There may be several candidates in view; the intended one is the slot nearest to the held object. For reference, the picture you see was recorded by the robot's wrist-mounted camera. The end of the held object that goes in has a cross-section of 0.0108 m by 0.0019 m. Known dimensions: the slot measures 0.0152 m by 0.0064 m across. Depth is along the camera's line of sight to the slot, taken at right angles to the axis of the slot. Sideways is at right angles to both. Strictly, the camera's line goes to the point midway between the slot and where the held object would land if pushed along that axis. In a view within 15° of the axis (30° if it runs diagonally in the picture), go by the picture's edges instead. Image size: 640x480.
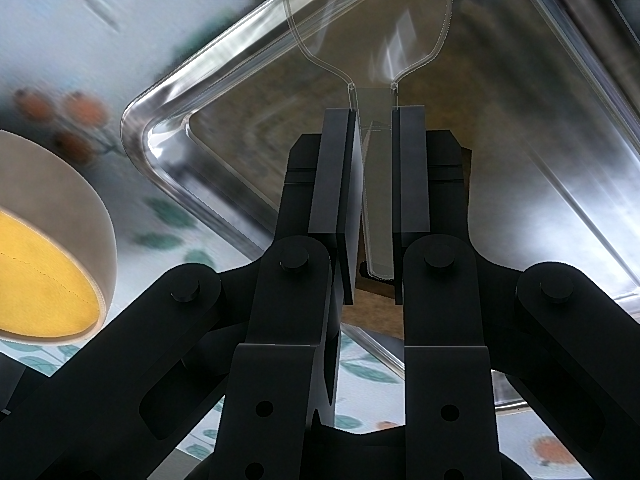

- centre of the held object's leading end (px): (386, 278)
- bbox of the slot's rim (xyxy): [358, 258, 408, 289]
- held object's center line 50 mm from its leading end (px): (380, 185)
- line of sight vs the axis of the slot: 37 degrees
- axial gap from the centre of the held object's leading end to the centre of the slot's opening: 2.7 mm
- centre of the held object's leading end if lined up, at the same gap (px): (386, 269)
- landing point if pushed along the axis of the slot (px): (384, 283)
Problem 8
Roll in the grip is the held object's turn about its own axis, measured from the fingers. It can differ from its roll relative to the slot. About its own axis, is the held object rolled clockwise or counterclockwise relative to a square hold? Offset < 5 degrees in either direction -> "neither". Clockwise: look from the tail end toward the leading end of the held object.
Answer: neither
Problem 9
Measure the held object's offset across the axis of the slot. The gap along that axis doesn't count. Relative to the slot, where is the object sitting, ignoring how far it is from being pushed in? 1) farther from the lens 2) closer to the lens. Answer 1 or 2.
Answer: 2
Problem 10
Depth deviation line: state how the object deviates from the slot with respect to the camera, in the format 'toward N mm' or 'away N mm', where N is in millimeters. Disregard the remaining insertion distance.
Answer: toward 3.1 mm
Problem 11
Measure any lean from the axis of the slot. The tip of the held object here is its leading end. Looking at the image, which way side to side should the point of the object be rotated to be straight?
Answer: Left
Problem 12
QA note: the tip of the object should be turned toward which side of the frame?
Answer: Left
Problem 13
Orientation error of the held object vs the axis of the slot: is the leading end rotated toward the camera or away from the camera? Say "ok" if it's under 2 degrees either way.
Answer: away
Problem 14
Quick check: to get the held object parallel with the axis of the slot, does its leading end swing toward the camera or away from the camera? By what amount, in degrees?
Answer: toward, 14 degrees
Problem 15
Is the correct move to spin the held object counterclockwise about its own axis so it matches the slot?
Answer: no
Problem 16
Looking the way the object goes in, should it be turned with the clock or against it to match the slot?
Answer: With it
